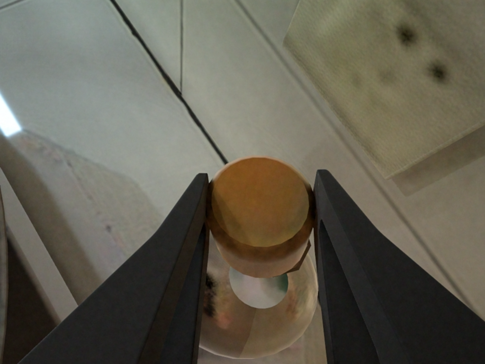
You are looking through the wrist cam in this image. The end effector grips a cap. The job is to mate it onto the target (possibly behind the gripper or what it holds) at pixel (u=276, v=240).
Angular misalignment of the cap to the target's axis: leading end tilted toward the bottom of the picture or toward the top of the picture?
Down
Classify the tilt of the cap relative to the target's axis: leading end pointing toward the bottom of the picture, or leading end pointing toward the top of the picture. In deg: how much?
11° down
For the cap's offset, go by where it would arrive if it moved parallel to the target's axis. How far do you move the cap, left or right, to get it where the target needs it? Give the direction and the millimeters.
8.7 mm right
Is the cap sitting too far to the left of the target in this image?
Yes
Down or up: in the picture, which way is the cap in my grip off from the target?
up
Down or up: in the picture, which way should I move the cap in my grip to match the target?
down
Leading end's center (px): (260, 231)
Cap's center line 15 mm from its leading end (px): (262, 216)
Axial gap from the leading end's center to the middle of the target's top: 11.4 mm
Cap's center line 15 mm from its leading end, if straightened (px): (270, 225)
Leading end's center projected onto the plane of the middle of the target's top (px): (254, 235)
